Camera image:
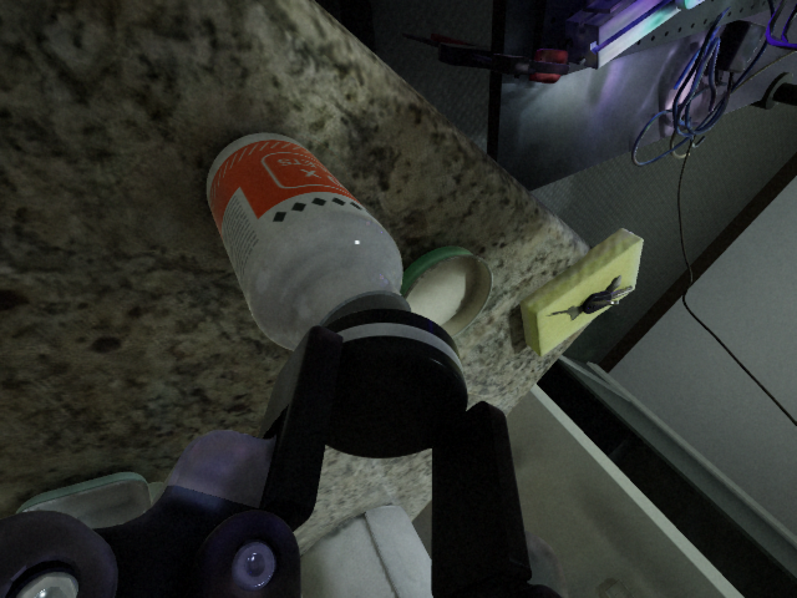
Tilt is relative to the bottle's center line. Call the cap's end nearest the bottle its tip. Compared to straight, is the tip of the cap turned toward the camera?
No
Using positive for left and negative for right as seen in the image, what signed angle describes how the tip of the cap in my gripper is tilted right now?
-22.8°
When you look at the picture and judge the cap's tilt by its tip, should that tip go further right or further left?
The tip should go further left.
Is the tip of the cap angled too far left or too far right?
Too far right
